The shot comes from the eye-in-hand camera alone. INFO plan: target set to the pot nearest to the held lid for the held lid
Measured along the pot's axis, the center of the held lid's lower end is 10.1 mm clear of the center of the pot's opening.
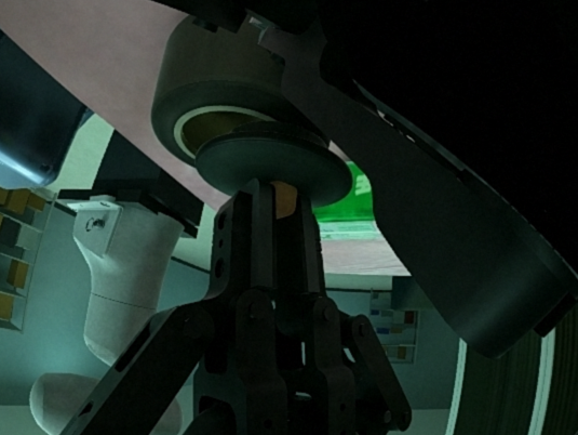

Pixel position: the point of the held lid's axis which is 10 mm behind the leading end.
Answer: [273, 173]
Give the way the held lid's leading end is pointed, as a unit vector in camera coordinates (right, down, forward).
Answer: [0.16, -0.93, 0.34]
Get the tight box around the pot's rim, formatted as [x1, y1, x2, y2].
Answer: [180, 111, 292, 173]
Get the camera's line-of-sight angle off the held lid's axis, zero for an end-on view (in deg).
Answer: 61°
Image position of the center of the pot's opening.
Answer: [236, 146]
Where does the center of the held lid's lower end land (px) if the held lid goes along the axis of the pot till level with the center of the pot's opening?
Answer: [280, 131]
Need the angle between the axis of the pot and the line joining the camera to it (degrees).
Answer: 60°
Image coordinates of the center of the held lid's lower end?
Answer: [277, 151]
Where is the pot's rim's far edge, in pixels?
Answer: [234, 171]
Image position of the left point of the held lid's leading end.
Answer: [225, 141]
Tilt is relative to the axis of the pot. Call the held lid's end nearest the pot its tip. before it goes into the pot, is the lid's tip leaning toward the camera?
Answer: yes
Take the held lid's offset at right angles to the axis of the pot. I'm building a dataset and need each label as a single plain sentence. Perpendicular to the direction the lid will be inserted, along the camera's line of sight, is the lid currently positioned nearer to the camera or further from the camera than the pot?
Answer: It is positioned nearer to the camera.
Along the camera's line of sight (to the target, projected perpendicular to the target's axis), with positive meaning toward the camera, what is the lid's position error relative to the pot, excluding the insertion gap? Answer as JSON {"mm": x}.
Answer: {"mm": 19}
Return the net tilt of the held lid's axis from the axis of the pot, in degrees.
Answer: 2°
